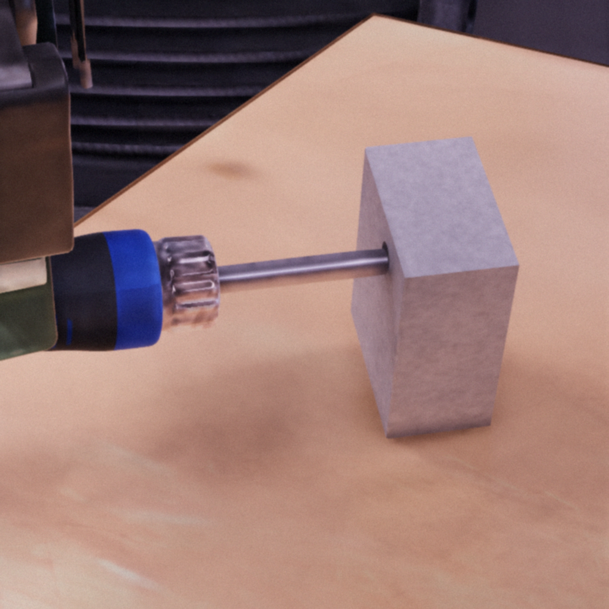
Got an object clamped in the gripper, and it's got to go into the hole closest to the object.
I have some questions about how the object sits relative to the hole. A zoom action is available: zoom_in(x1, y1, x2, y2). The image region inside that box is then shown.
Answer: zoom_in(290, 210, 410, 330)
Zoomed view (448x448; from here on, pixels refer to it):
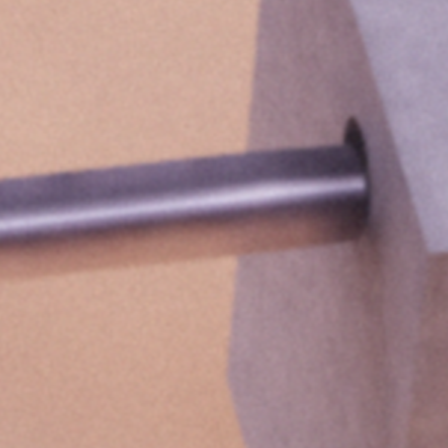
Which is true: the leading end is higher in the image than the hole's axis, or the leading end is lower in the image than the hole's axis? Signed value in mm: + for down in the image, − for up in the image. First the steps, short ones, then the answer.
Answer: Leading end at [351, 192], hole at [357, 172]
Gap along the axis ≈ 0.7 mm
Pushed straight in, it lands at [360, 191]
Its miss has a component of 19.8 px down in the image
Scale that way ≈ 12.66 px/mm
Offset = 19.8 / 12.66 = 1.6 mm
Answer: 1.6
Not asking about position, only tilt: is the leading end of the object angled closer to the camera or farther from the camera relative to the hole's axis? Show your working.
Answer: If it were straight, the object would be seen about 78° from end-on
It's seen about 73° from end-on
Its rear end leans 78 - 73 = 5° closer to the camera, so its leading end points farther from the camera
Answer: farther
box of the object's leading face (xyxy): [336, 144, 367, 241]
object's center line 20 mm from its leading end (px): [108, 217]
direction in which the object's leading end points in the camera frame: [0.96, -0.10, 0.26]
